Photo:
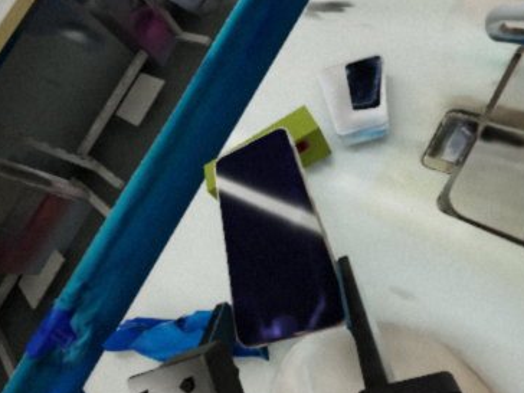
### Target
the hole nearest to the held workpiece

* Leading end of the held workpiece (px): [249, 145]
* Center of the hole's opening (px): [270, 164]
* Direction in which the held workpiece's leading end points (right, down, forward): [-0.16, -0.81, 0.57]
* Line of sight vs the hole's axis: 43°
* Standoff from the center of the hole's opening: 4 mm
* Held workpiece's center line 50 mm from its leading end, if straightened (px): [261, 182]
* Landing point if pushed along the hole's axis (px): [248, 142]
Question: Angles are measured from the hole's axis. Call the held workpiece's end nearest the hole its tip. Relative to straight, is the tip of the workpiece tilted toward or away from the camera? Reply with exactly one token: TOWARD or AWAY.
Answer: TOWARD
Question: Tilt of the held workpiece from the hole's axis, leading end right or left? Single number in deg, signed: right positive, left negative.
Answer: 4
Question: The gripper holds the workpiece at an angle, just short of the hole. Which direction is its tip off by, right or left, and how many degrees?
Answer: Right, 4 degrees
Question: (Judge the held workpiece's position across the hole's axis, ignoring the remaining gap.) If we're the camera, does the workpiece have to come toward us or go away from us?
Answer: away from us
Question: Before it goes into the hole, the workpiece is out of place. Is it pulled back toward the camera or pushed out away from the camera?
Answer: Pulled back
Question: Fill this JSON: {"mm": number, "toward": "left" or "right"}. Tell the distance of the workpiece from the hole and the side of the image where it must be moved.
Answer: {"mm": 13, "toward": "right"}
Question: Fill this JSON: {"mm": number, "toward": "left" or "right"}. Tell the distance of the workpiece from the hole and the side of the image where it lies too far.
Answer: {"mm": 13, "toward": "left"}
